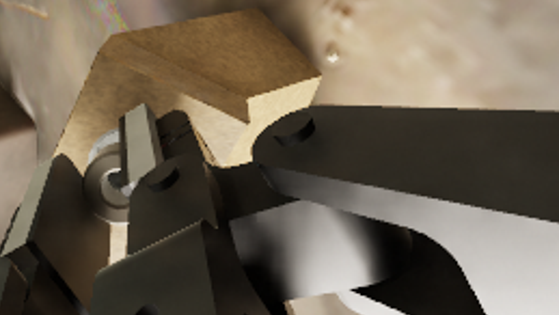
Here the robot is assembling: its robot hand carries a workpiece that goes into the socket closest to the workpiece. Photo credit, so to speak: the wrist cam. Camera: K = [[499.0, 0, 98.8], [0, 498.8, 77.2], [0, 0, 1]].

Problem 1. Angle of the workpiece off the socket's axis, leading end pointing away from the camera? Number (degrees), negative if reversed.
14
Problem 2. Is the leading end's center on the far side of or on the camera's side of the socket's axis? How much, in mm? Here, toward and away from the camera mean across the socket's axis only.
camera's side, 0.5 mm
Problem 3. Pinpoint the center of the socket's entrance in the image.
(133, 169)
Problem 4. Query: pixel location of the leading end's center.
(124, 175)
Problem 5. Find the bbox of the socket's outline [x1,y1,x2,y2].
[91, 130, 177, 207]
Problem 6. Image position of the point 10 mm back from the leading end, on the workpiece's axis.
(119, 188)
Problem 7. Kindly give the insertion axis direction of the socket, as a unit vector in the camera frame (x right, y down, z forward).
[0.23, -0.32, 0.92]
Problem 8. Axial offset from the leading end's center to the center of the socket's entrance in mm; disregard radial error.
4.9 mm
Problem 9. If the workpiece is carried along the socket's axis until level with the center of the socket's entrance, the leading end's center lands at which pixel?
(127, 165)
